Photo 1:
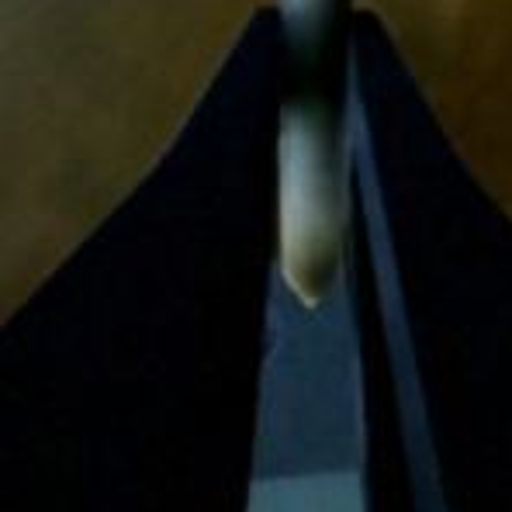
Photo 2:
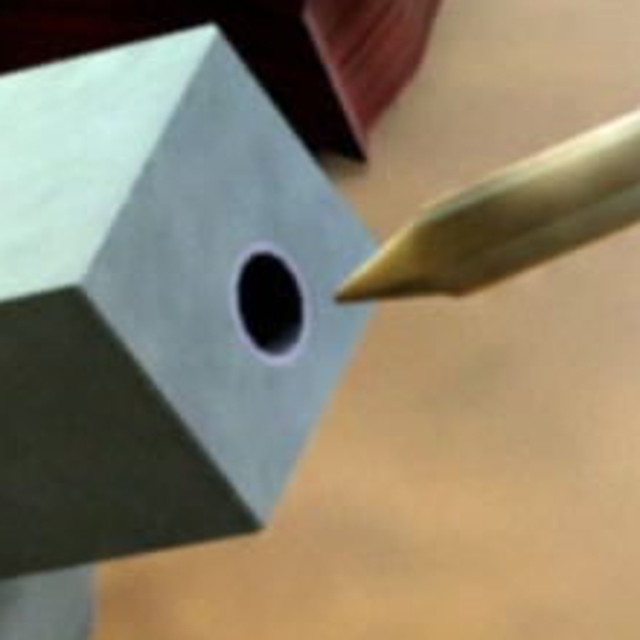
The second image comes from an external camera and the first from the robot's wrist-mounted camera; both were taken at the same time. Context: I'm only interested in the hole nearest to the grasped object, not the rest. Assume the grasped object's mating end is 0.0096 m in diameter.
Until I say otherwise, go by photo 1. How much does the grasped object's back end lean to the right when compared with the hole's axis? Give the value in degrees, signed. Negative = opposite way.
-6.9
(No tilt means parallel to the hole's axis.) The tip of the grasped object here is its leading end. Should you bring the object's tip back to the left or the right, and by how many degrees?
The left, 6.9°
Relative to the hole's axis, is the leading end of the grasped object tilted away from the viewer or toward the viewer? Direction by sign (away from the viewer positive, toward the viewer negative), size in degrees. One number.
8.2
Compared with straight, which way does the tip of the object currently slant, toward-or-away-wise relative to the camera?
Away from the camera
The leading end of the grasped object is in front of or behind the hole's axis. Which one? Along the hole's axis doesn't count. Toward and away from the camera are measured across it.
in front
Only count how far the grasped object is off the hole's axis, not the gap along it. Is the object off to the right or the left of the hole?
It's off to the right.
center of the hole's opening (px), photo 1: [250, 329]
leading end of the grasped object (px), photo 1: [311, 305]
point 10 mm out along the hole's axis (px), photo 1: [257, 294]
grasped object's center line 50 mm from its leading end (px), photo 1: [313, 123]
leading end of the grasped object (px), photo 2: [336, 298]
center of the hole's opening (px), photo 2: [270, 303]
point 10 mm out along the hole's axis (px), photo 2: [351, 286]
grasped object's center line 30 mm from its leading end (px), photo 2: [589, 188]
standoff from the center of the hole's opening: 15 mm
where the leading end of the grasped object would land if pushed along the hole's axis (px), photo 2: [213, 324]
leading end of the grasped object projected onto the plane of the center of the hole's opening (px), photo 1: [297, 358]
